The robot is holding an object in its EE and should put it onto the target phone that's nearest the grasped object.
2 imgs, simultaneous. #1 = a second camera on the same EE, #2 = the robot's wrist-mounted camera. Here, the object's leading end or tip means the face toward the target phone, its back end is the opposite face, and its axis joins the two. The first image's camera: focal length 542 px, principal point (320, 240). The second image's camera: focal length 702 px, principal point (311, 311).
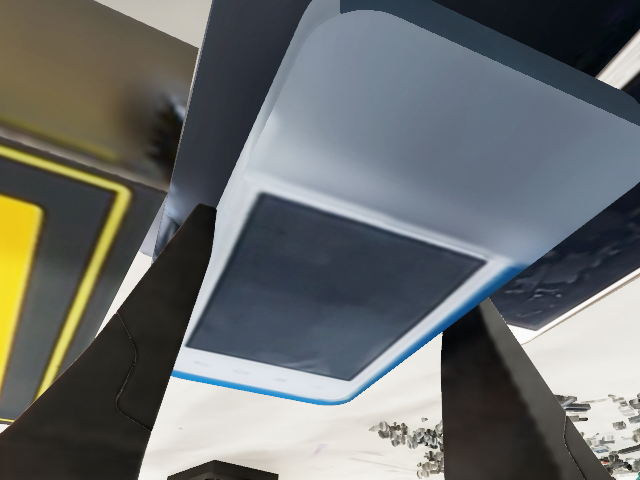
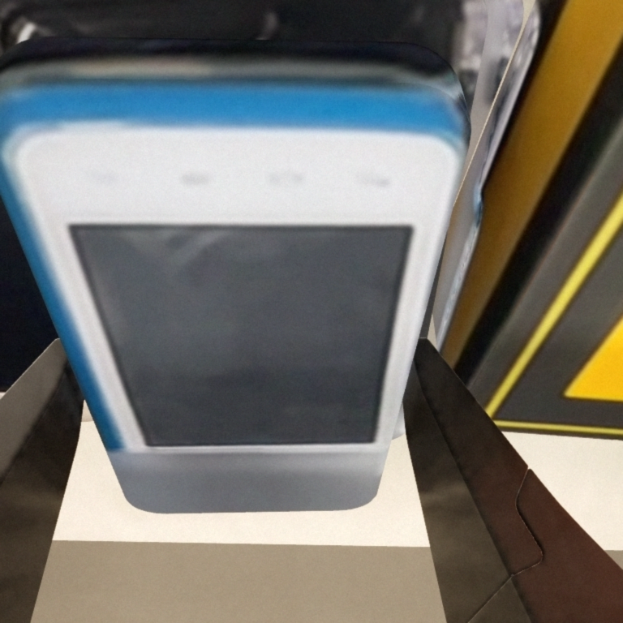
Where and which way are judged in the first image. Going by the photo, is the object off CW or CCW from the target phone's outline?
It's off 3.1° CW.
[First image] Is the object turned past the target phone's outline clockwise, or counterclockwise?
clockwise
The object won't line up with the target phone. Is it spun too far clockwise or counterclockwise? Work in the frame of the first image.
It's spun 3.1° too far clockwise.
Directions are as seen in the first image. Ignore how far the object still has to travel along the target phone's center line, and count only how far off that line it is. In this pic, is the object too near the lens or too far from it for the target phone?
Too far
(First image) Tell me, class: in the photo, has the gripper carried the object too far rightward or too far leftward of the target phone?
It has carried it too far leftward.
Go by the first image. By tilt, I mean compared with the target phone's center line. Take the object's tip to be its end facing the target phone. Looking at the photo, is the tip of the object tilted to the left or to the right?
To the right.
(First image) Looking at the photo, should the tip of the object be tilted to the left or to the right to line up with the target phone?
To the left.
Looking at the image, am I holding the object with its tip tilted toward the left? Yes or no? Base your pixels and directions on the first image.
No
